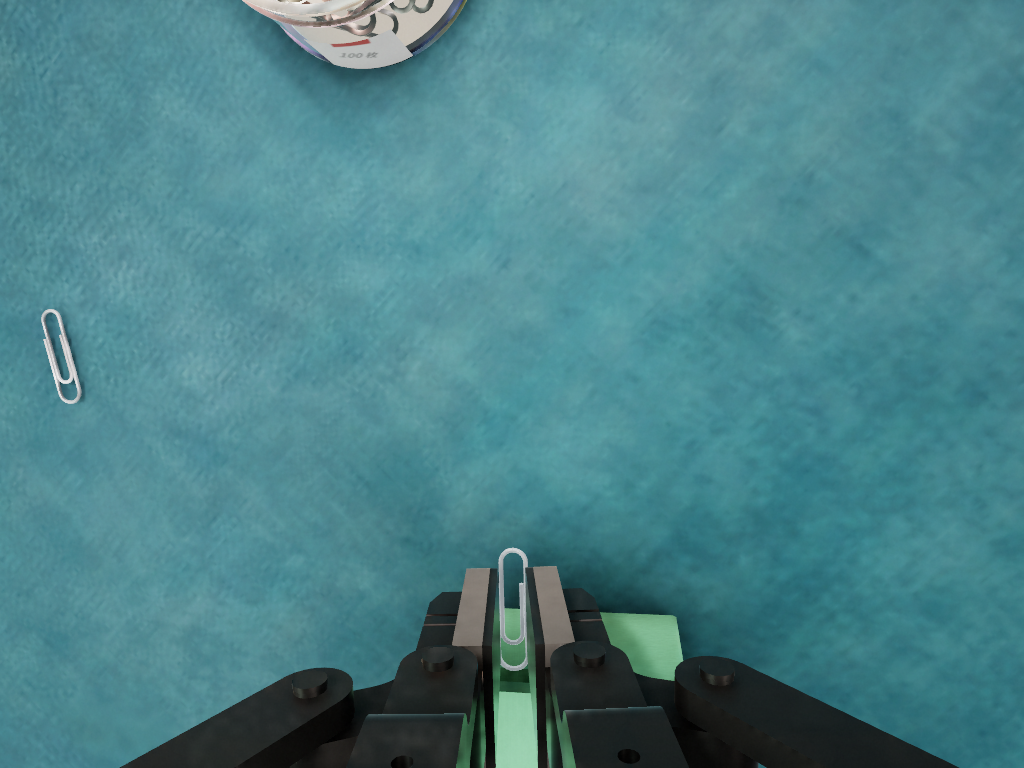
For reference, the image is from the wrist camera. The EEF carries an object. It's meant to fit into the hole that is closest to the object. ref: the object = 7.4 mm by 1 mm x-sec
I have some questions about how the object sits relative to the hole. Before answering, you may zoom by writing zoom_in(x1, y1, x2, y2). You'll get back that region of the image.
zoom_in(400, 530, 590, 720)
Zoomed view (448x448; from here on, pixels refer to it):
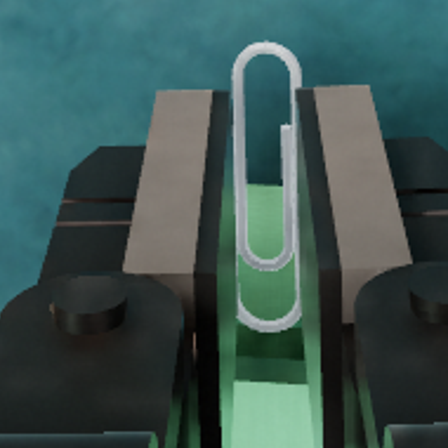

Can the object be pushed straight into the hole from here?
No. Roll the object 2° clockwise, as seen from its rear end. Then guide it straight in.

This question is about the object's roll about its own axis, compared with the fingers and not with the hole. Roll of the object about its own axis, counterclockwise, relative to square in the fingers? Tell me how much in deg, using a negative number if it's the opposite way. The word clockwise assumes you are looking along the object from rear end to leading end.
-8
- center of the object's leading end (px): (268, 331)
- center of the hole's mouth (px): (270, 341)
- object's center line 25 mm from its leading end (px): (261, 73)
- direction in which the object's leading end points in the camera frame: [0.03, 0.99, 0.11]
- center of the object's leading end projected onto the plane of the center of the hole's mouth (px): (268, 340)
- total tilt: 1°
